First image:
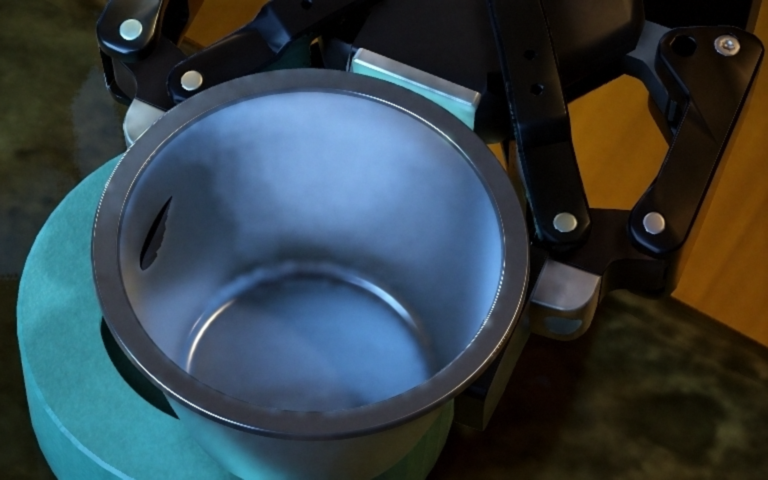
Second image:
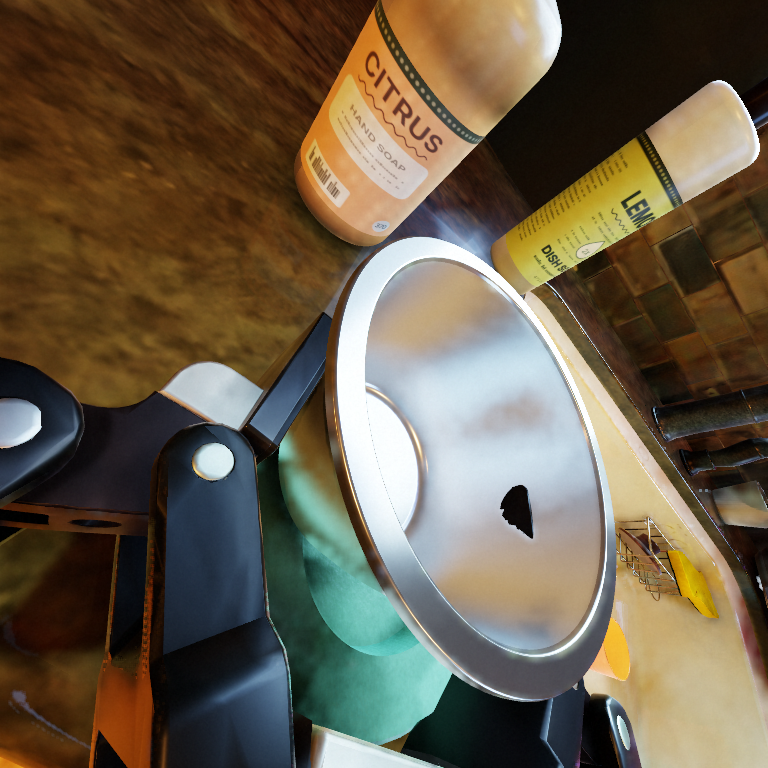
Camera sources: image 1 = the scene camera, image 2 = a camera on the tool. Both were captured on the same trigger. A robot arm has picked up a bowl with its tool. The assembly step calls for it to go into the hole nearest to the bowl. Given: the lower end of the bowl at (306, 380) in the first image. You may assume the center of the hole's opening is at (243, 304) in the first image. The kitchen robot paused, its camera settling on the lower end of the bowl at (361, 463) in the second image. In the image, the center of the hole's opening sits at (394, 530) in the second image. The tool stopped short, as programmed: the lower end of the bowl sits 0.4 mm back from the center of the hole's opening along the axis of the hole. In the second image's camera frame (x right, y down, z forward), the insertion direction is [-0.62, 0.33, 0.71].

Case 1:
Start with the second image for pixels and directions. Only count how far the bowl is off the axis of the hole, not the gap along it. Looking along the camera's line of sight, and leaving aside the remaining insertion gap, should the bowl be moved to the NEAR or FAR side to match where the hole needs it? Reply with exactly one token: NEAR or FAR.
FAR
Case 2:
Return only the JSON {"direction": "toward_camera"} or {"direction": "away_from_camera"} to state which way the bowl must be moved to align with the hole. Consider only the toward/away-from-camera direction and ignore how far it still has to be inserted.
{"direction": "away_from_camera"}
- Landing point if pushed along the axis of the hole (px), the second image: (360, 464)
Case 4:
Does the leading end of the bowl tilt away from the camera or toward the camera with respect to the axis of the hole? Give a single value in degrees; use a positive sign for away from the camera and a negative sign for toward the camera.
0
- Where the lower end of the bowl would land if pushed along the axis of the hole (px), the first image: (306, 381)
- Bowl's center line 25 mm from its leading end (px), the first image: (308, 323)
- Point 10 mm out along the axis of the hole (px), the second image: (414, 529)
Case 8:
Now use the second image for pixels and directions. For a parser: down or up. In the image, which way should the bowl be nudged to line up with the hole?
down
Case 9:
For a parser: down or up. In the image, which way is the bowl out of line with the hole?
up
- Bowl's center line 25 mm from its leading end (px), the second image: (411, 449)
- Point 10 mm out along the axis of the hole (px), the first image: (243, 281)
